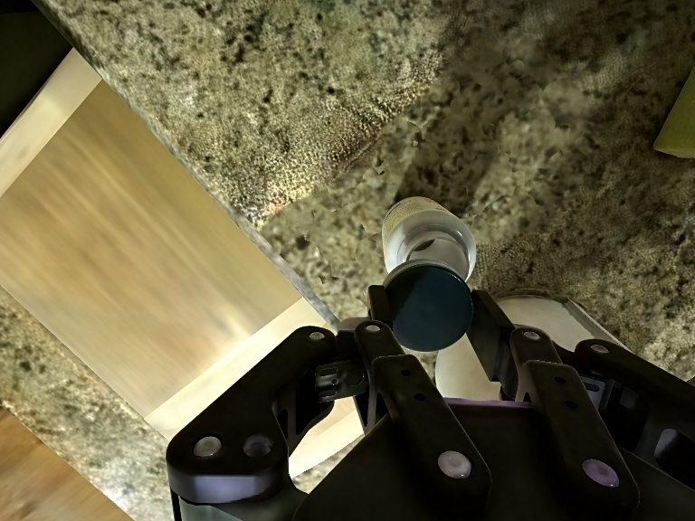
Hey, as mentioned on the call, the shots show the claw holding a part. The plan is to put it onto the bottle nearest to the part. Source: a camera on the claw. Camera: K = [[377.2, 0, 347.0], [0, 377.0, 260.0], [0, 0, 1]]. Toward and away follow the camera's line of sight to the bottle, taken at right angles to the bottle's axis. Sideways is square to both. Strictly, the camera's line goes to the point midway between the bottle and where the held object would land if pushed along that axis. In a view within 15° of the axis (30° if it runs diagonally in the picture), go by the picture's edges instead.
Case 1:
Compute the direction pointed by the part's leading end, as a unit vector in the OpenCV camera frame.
[0.05, -0.27, 0.96]
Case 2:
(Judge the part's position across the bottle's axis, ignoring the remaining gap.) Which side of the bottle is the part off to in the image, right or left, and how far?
Left, 12 mm
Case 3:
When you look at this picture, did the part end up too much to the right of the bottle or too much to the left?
left
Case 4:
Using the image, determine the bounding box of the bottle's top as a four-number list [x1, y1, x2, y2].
[404, 236, 469, 297]
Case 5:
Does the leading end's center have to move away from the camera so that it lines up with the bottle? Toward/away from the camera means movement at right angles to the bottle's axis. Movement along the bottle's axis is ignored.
No
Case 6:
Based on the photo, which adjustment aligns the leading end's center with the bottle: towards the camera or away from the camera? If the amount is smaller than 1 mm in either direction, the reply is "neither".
Towards
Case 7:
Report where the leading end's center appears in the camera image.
(422, 299)
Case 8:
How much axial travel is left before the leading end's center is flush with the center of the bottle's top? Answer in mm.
18 mm
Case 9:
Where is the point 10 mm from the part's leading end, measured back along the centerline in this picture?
(425, 308)
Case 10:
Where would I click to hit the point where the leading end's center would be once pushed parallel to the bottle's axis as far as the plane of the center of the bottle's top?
(418, 286)
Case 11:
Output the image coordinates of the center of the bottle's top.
(436, 267)
